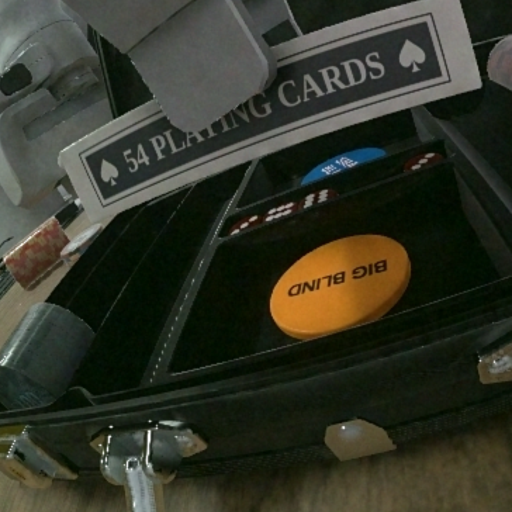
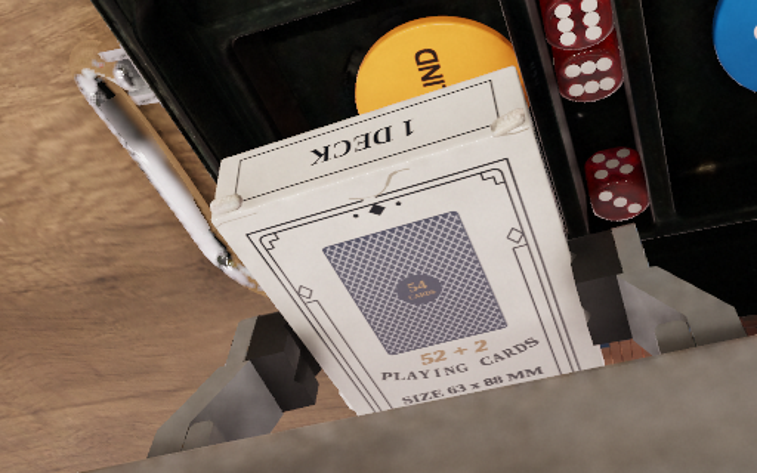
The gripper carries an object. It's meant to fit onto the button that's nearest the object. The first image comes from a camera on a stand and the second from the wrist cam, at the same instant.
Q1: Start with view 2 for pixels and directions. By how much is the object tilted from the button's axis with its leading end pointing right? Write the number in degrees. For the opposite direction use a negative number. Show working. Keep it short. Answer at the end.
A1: Leading end at [429, 252]
10 mm back along its center line: [432, 284]
If it were straight, that would be at [427, 284]
The difference has a component of 4.6 px right
At about 4.35 px/mm, that's 4.6 / 4.35 = 1.1 mm
Its rear end leans asin(1.1 / 10) = 6° that way, so its leading end points left
=> -6
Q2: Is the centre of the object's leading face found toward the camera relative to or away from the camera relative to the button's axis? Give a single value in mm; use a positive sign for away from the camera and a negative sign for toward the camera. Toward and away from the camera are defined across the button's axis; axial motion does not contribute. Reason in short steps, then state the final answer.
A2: View 2: leading end at [429, 252], button at [442, 100]
View 1: leading end at [284, 128], button at [336, 277]
Let g be the gap along the axis, d the offset away from view 2's camera, and s the offset to the right in view 2
s ≈ -1.4 mm
In view 2 it looks 35.9 mm out along the axis: 0.59 g + 0.81 d = 35.9
In view 1 it looks 41.1 mm out along the axis: 0.84 g - 0.31 d + 0.45 s = 41.1
Solving: g = 52.0 mm, d = 6.4 mm
=> 6.4
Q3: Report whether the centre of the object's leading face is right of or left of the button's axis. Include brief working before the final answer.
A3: Leading end at [429, 252], button at [442, 100]
Gap along the axis ≈ 52.1 mm
Pushed straight on, it lands at [436, 119]
Its miss has a component of 5.1 px left
Scale that way ≈ 3.56 px/mm
Offset = 5.1 / 3.56 = 1.4 mm
=> Left
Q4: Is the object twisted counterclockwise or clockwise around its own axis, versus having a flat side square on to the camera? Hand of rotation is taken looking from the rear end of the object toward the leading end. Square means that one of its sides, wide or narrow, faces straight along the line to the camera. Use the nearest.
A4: Counterclockwise
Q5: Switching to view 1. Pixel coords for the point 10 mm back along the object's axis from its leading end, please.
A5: [271, 93]
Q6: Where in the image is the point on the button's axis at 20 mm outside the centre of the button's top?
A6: [311, 227]
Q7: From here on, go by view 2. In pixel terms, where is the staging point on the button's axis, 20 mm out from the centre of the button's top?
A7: [440, 146]
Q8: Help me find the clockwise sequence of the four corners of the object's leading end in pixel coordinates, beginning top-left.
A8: [219, 158], [515, 62], [594, 327], [372, 379]
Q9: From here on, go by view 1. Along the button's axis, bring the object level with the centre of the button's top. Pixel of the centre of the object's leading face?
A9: [352, 278]
